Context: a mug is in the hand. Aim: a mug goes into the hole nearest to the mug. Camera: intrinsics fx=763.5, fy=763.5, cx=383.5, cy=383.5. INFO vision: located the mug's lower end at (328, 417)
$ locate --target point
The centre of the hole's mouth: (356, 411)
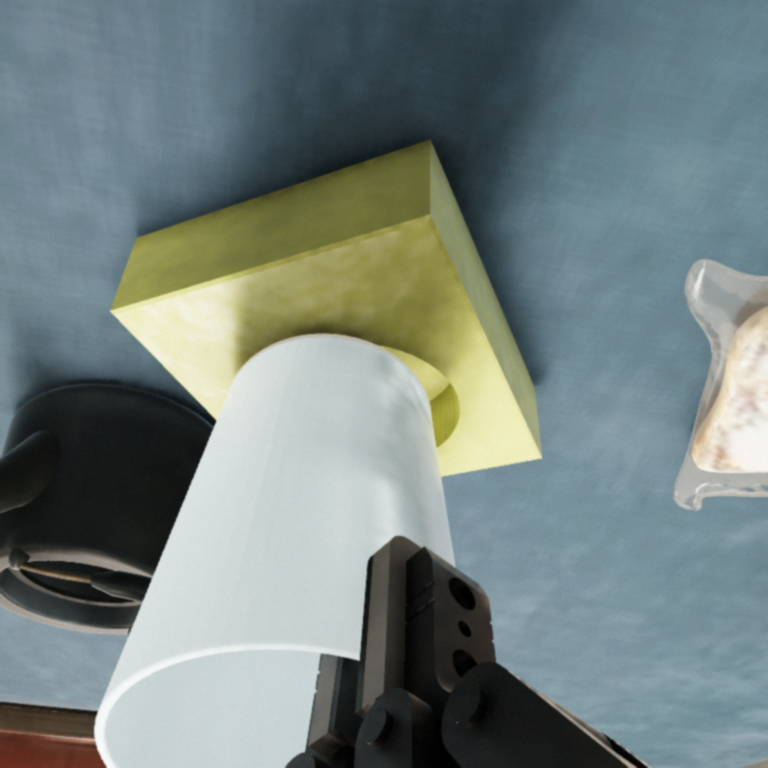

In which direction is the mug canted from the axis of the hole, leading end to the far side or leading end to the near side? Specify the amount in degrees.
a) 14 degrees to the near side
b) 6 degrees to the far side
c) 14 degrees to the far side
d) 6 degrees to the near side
c
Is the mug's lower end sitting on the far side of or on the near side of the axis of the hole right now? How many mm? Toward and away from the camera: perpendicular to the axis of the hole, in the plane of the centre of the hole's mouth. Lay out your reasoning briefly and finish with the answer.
Leading end at (328, 417), hole at (356, 411)
Gap along the axis ≈ 9.5 mm
Pushed straight in, it lands at (331, 393)
Its miss has a component of 15.7 px to the near side
Scale that way ≈ 1.89 px/mm
Offset = 15.7 / 1.89 = 8.3 mm
=> 8.3 mm to the near side
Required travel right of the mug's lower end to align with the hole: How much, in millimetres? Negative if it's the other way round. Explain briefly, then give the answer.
Leading end at (328, 417), hole at (356, 411)
Gap along the axis ≈ 9.5 mm
Pushed straight in, it lands at (331, 393)
Its miss has a component of 26.4 px left
Scale that way ≈ 3.14 px/mm
Offset = 26.4 / 3.14 = 8.4 mm
=> 8.4
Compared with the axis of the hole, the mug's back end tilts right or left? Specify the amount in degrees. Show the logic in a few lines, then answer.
Leading end at (328, 417)
50 mm back along its center line: (314, 543)
If it were straight, that would be at (313, 570)
The difference has a component of 0.0 px right
At about 3.85 px/mm, that's 0.0 / 3.85 = 0.0 mm
Its back end leans asin(0.0 / 50) = 0° that way
=> 0 degrees
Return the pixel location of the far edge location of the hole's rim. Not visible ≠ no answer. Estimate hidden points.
(350, 466)
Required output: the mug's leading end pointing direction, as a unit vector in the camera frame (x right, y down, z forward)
[0.01, -0.60, 0.80]
